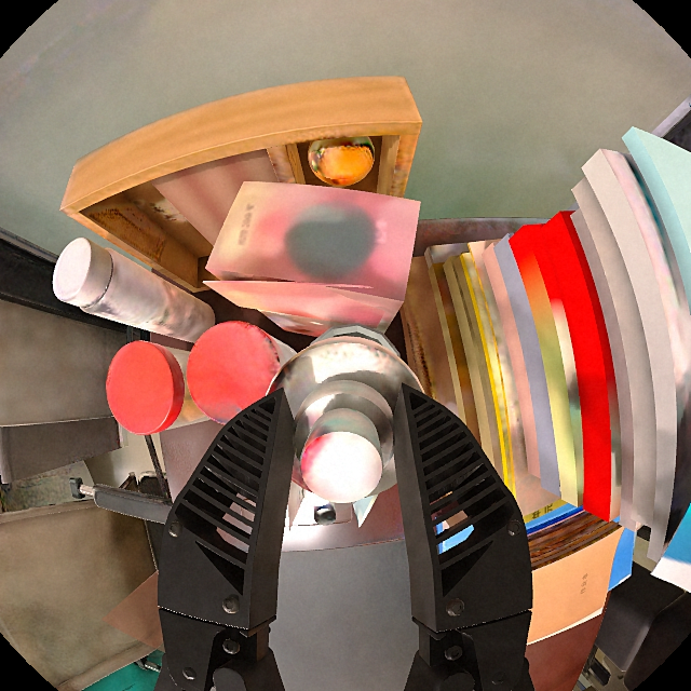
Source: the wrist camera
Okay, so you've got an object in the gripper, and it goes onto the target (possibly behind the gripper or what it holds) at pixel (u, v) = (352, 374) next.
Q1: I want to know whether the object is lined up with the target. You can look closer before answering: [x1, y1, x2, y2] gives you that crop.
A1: [210, 220, 480, 490]
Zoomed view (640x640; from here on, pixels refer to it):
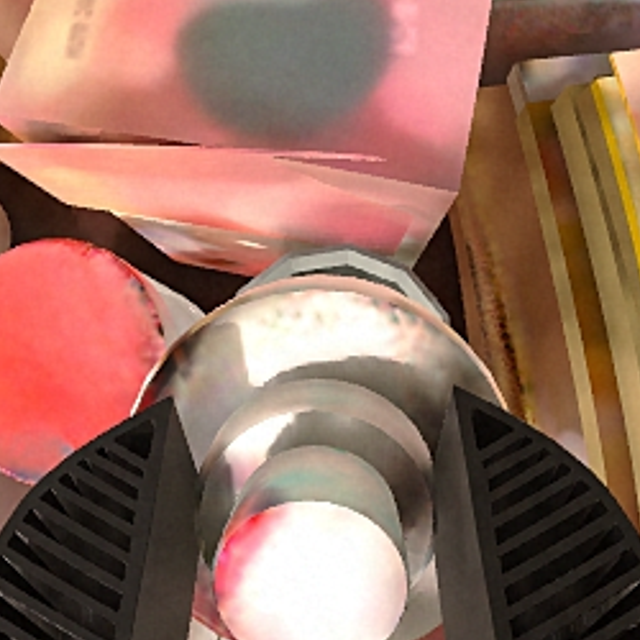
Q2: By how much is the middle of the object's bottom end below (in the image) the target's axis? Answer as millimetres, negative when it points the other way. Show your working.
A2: Lower end at (322, 451), target at (335, 365)
Gap along the axis ≈ 34.8 mm
Pushed straight on, it lands at (325, 436)
Its miss has a component of 71.9 px down in the image
Scale that way ≈ 4.5 px/mm
Offset = 71.9 / 4.5 = 16.0 mm
So: 16.0
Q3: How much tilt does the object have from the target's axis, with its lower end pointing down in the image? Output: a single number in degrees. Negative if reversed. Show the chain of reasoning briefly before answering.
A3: Lower end at (322, 451)
50 mm back along its center line: (311, 570)
If it were straight, that would be at (311, 492)
The difference has a component of 79.6 px down in the image
At about 8.94 px/mm, that's 79.6 / 8.94 = 8.9 mm
Its back end leans asin(8.9 / 50) = 10° that way, so its lower end points up in the image
So: -10
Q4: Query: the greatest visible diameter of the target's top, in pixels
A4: 243
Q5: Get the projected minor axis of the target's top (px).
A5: 239
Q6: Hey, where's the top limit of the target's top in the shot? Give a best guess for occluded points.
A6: (335, 244)
